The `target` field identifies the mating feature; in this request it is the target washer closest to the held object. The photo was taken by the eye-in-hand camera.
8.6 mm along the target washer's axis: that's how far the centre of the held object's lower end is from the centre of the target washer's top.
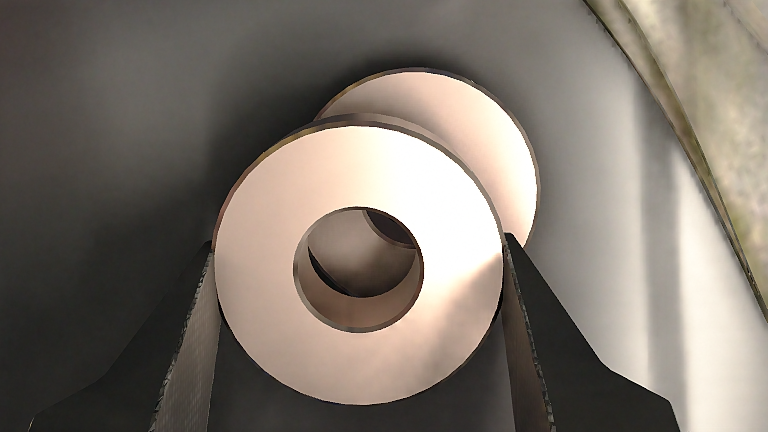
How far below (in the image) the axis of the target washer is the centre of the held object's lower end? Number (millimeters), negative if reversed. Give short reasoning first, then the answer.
Leading end at (362, 245), target washer at (413, 195)
Gap along the axis ≈ 8.6 mm
Pushed straight on, it lands at (368, 233)
Its miss has a component of 39.2 px toward the bottom of the picture
Scale that way ≈ 6.16 px/mm
Offset = 39.2 / 6.16 = 6.4 mm
Answer: 6.4
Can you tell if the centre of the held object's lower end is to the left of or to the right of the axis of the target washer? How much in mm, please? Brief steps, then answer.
Leading end at (362, 245), target washer at (413, 195)
Gap along the axis ≈ 8.6 mm
Pushed straight on, it lands at (368, 233)
Its miss has a component of 45.4 px left
Scale that way ≈ 6.25 px/mm
Offset = 45.4 / 6.25 = 7.3 mm
Answer: Left, 7.3 mm
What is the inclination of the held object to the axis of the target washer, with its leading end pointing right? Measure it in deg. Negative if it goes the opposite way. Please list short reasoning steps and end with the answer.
Leading end at (362, 245)
10 mm back along its center line: (359, 263)
If it were straight, that would be at (353, 262)
The difference has a component of 6.2 px right
At about 7.24 px/mm, that's 6.2 / 7.24 = 0.9 mm
Its tail end leans asin(0.9 / 10) = 5° that way, so its leading end points left
Answer: -5
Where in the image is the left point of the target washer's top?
(289, 193)
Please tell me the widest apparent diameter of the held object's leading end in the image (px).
265 px
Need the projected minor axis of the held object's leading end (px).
255 px
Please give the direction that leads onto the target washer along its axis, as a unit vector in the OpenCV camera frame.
[0.09, -0.19, 0.98]
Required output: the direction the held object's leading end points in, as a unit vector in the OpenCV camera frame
[0.01, -0.21, 0.98]
